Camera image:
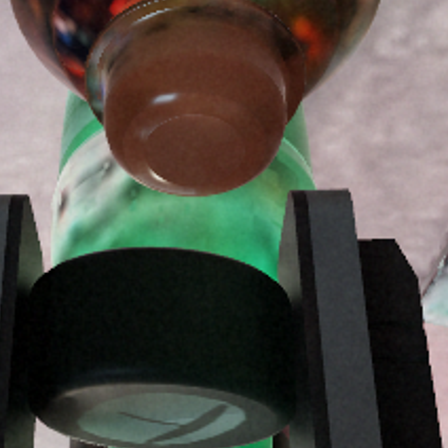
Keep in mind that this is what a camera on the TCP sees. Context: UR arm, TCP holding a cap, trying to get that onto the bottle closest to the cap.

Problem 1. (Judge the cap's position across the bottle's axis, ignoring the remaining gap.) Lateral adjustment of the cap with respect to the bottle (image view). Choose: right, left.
Right
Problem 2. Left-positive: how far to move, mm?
-4.4 mm
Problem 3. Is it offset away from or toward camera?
Toward
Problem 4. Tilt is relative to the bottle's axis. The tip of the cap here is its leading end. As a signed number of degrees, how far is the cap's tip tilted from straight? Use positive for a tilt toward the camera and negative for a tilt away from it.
+16°
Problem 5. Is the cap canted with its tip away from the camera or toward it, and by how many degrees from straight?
Tip toward the camera, 16°
